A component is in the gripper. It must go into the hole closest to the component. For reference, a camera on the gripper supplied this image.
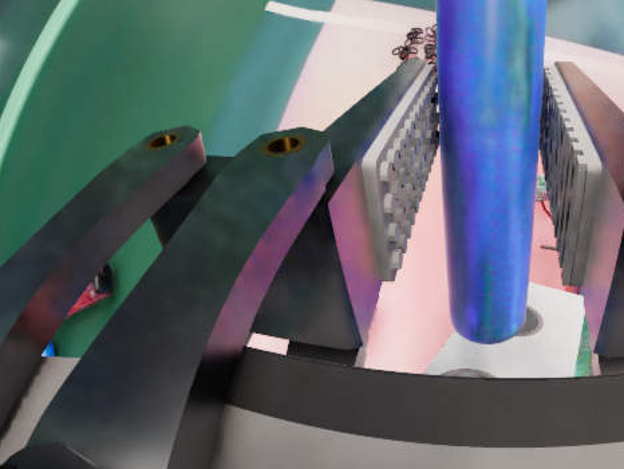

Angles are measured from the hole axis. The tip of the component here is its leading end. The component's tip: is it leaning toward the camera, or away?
away
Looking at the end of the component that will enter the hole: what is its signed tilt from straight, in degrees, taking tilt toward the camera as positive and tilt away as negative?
-15°
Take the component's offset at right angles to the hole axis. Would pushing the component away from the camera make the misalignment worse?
Yes
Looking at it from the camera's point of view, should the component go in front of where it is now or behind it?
front
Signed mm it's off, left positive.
0.9 mm
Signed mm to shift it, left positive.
-0.9 mm
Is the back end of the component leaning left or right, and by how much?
Left, 8°
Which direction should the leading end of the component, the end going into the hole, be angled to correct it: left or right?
left
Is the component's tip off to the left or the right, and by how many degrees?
The right, 8°
